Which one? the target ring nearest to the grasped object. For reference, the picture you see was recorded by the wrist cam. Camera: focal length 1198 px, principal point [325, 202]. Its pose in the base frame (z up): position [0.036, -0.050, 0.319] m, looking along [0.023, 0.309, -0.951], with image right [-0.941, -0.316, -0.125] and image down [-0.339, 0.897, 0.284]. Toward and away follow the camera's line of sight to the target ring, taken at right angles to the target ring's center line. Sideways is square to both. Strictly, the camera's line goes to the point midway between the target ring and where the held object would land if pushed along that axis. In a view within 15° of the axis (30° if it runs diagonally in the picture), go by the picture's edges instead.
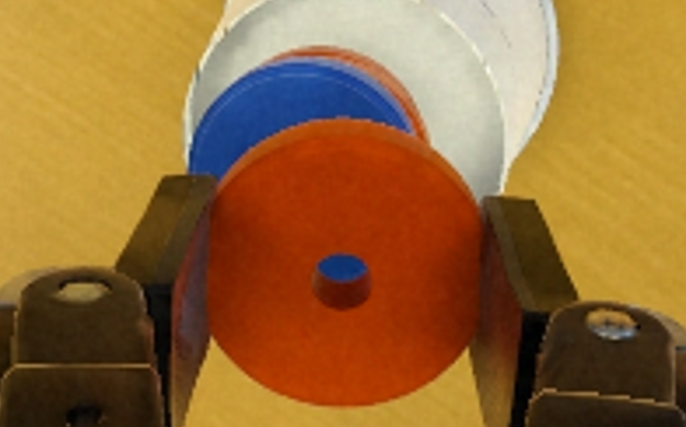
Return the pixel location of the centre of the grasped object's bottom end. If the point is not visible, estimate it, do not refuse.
[343, 250]
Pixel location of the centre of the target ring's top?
[301, 183]
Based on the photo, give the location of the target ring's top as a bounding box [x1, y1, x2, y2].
[186, 67, 417, 293]
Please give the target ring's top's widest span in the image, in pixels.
236 px
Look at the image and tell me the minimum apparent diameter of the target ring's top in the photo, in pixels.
220 px
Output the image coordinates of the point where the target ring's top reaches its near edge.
[347, 76]
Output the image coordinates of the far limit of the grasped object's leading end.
[290, 365]
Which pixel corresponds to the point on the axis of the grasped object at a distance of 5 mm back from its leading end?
[342, 266]
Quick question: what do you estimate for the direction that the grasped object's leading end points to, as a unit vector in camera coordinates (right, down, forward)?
[0.03, -0.36, 0.93]
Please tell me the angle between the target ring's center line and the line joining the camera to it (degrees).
18°
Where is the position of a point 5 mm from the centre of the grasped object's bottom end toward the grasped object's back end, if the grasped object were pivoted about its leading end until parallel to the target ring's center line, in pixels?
[338, 263]
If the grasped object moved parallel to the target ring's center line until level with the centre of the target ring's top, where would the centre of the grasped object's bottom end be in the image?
[365, 187]
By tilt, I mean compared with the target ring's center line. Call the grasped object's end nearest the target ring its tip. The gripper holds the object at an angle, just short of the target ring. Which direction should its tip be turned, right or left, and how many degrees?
Right, 7 degrees
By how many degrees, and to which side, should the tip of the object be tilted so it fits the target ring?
7° to the right
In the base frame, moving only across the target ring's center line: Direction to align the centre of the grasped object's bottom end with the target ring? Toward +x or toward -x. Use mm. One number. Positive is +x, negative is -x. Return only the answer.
9.7
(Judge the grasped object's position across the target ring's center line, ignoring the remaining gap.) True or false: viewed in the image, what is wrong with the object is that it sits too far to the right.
True
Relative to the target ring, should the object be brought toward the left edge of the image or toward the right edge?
It should be brought toward the left edge.
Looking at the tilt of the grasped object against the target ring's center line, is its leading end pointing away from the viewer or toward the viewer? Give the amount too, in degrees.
Toward, 2°
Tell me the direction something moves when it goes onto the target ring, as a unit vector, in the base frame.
[0.00, 0.00, -1.00]
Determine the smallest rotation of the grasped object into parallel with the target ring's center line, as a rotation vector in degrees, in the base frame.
[3, 7, 0]
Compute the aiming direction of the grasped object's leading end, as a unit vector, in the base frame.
[0.12, -0.05, -0.99]
